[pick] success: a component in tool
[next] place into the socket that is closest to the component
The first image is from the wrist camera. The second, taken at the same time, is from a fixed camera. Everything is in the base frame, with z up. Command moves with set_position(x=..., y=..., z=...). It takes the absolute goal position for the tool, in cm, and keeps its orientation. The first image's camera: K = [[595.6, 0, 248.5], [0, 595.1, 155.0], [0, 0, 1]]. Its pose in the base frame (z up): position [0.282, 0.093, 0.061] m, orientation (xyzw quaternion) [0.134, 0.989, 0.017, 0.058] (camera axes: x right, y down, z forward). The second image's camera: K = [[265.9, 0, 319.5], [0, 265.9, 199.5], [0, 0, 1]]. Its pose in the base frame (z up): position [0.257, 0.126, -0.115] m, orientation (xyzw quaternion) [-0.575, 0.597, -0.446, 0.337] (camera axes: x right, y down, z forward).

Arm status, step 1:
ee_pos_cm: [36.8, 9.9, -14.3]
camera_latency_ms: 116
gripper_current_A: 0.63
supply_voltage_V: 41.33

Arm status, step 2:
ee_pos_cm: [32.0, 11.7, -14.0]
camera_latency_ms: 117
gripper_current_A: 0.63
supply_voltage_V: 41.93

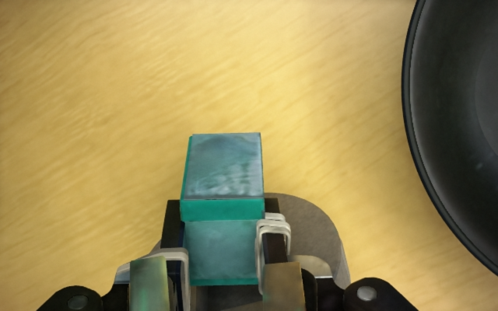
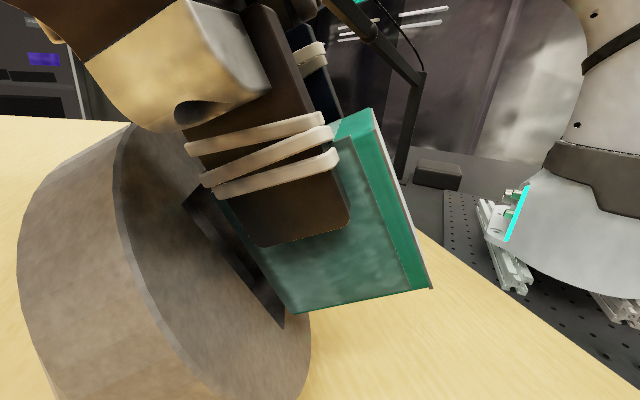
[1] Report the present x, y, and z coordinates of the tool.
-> [32.0, 11.7, -14.0]

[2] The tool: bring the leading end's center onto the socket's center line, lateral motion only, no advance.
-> set_position(x=32.0, y=11.7, z=-14.0)
